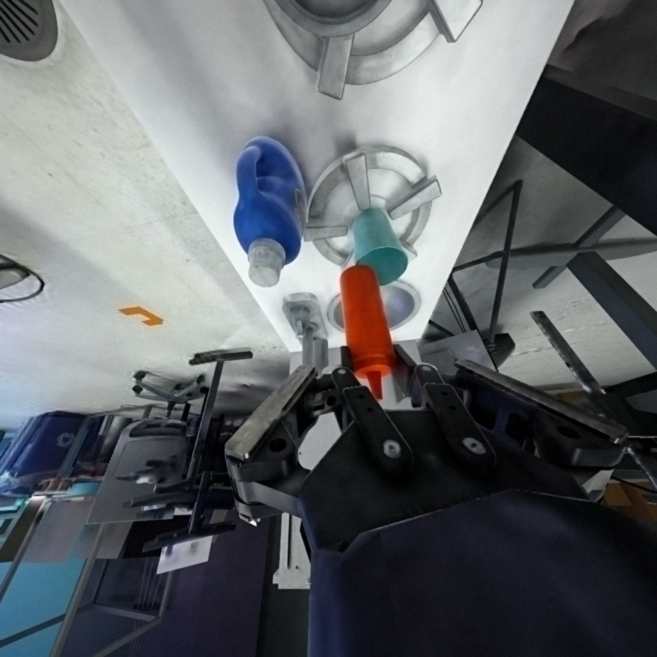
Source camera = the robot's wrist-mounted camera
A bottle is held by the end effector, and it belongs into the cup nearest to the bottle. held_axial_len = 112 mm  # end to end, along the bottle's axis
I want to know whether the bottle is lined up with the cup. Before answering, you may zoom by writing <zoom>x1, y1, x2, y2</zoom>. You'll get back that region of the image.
<zoom>260, 210, 490, 440</zoom>
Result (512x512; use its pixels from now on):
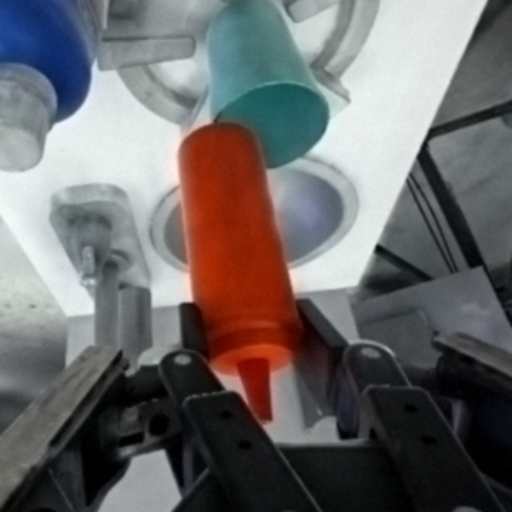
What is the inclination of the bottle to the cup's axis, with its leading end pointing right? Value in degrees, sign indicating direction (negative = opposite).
0
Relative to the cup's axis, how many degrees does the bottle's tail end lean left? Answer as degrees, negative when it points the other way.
0
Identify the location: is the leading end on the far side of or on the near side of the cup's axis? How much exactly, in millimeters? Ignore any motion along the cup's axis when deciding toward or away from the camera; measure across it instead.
Far side, 0.7 mm
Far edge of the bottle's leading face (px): [225, 179]
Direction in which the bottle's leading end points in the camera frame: [-0.05, -0.84, 0.54]
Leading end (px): [217, 153]
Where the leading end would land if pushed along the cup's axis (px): [216, 144]
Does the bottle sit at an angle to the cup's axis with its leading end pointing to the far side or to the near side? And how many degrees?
Far side, 1 degree
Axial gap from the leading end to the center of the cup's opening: 4.7 mm
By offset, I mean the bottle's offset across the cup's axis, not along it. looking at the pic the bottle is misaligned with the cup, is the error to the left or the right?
to the left
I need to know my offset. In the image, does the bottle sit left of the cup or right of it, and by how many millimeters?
Left of it, 22.2 mm
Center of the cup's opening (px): [269, 130]
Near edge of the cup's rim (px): [263, 86]
